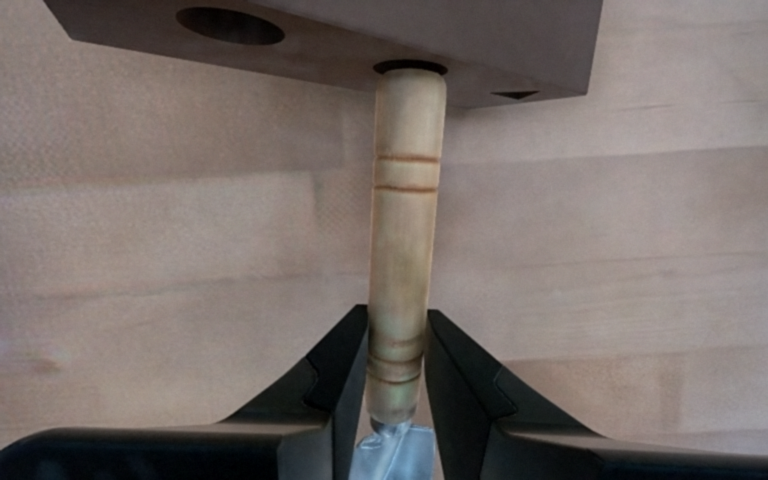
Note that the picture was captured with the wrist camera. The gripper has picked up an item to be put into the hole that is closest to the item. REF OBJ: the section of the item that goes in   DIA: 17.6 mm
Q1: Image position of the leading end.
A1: (412, 72)
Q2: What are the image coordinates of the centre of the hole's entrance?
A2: (410, 70)
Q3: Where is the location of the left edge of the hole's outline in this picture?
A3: (372, 68)
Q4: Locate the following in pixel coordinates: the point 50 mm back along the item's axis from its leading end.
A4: (401, 267)
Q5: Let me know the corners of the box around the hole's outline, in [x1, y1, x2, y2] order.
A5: [372, 59, 448, 78]
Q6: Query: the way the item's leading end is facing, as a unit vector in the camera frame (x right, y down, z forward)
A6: [0.04, -0.97, -0.25]
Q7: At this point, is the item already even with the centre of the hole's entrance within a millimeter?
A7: yes
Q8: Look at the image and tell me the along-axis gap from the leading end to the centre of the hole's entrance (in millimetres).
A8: 0.5 mm
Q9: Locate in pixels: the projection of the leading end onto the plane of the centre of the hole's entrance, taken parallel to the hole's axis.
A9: (412, 70)
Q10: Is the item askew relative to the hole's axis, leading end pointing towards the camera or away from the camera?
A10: towards
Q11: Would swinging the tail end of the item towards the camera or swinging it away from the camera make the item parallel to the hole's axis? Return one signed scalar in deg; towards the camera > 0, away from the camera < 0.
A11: 2
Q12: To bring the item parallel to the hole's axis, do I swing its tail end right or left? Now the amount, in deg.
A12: left, 1°
